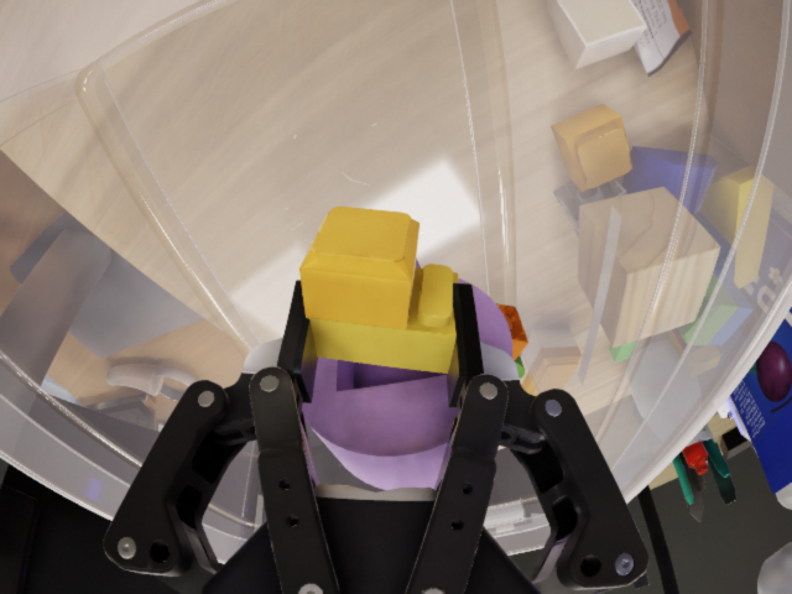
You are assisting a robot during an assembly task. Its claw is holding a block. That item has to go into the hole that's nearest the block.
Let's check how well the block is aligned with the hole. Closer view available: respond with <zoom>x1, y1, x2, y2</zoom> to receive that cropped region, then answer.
<zoom>250, 170, 570, 490</zoom>
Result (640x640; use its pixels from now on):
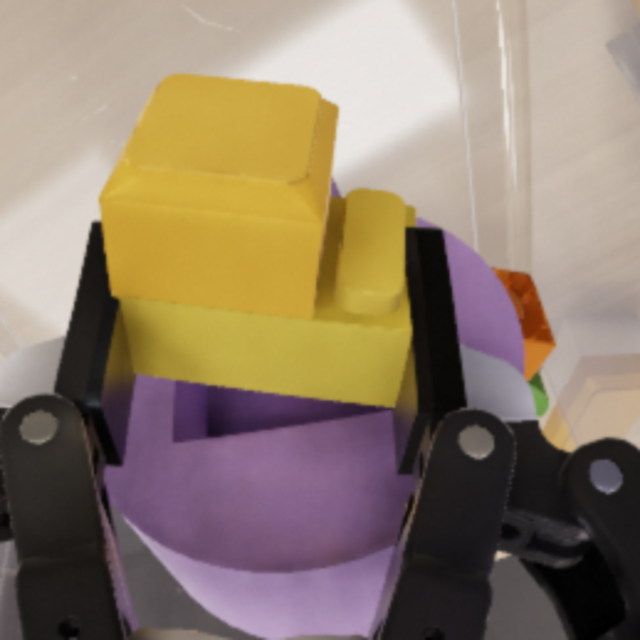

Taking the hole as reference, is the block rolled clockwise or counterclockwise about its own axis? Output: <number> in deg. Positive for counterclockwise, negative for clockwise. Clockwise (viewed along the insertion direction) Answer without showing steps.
-10

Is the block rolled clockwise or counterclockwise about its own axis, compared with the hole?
Clockwise

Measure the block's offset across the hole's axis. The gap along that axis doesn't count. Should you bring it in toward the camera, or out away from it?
Out away from it

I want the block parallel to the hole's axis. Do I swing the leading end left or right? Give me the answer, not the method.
Right

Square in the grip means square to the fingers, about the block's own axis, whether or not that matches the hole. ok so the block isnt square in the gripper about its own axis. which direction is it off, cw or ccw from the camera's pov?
cw

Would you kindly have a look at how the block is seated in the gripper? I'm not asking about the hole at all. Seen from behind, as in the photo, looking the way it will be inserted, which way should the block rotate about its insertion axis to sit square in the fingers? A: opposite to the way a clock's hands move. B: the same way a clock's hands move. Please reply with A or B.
A

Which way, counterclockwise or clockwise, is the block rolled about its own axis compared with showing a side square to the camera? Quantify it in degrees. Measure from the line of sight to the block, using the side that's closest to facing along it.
5 degrees clockwise

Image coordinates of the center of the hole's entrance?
(292, 355)

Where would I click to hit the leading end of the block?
(270, 325)

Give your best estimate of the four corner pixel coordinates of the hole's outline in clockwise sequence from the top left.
(178, 313), (400, 274), (426, 404), (172, 443)

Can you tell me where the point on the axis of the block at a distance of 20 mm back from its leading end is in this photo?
(275, 242)

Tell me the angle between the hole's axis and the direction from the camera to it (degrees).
39

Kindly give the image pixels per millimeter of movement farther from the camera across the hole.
3.8

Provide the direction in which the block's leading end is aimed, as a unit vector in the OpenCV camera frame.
[-0.06, 0.75, 0.66]

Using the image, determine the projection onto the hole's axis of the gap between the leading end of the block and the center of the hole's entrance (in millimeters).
18.5

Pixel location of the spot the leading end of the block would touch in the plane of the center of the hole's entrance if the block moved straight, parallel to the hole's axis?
(290, 382)
